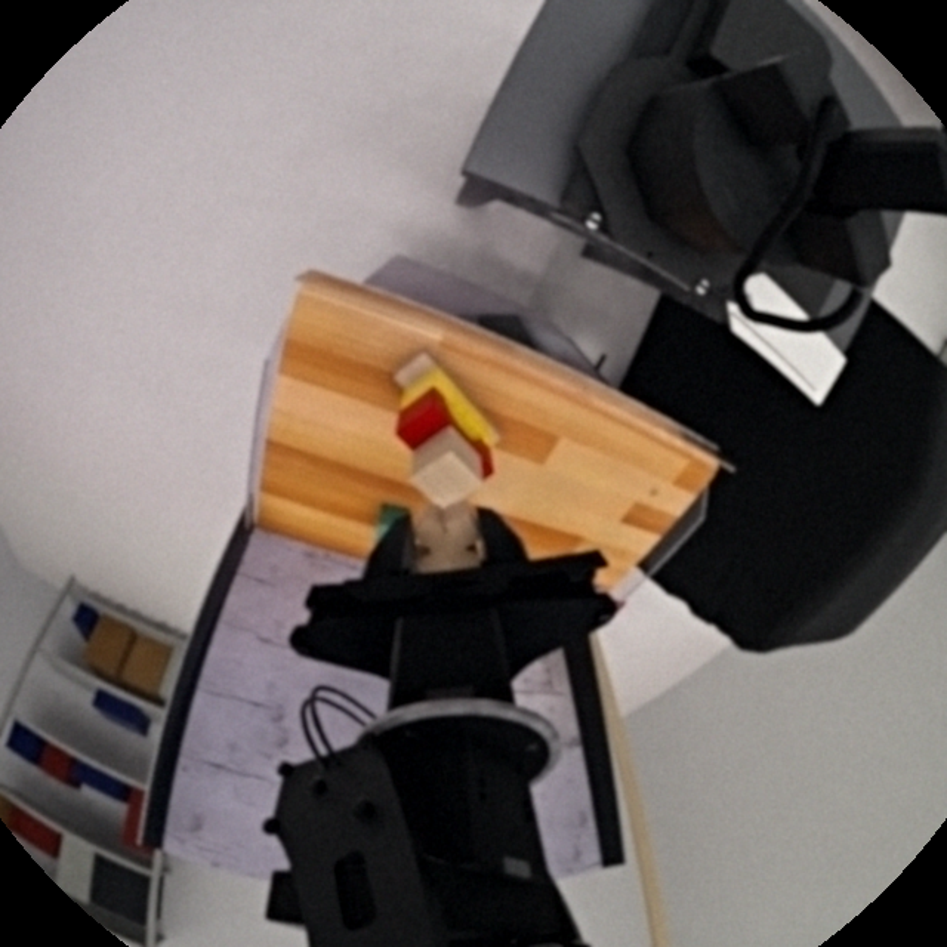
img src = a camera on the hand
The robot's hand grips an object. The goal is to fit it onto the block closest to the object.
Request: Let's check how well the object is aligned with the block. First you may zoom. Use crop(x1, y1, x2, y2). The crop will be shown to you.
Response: crop(350, 400, 570, 620)
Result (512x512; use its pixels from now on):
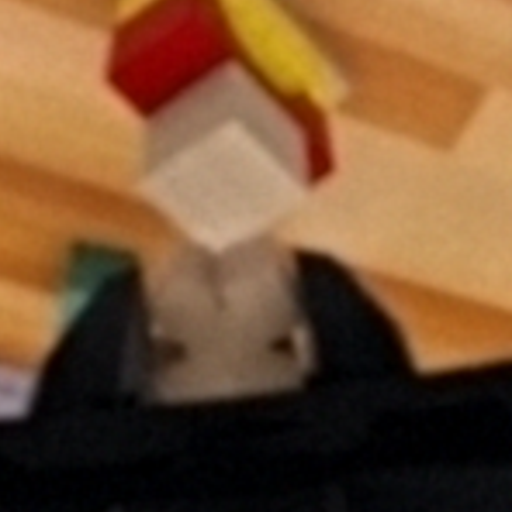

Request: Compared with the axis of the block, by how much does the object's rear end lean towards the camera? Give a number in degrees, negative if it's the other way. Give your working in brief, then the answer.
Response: If it were straight, the object would be seen about 44° from end-on
It's seen about 18° from end-on
Its rear end leans 44 - 18 = 26° towards the camera, so its leading end points away from the camera
Answer: 26

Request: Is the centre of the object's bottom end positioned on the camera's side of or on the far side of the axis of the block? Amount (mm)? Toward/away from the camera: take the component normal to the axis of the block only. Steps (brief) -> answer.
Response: Leading end at [225, 299], block at [224, 195]
Gap along the axis ≈ 34.4 mm
Pushed straight on, it lands at [223, 194]
Its miss has a component of 1.1 px towards the camera
Scale that way ≈ 3.44 px/mm
Offset = 1.1 / 3.44 = 0.3 mm
Answer: 0.3 mm to the camera's side

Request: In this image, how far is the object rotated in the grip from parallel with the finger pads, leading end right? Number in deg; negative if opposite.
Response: 0
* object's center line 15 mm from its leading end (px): [225, 324]
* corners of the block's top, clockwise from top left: [134, 190], [234, 121], [313, 201], [216, 262]
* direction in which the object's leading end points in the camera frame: [-0.06, -0.18, 0.98]
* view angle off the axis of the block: 38 degrees
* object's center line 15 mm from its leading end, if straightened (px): [226, 353]
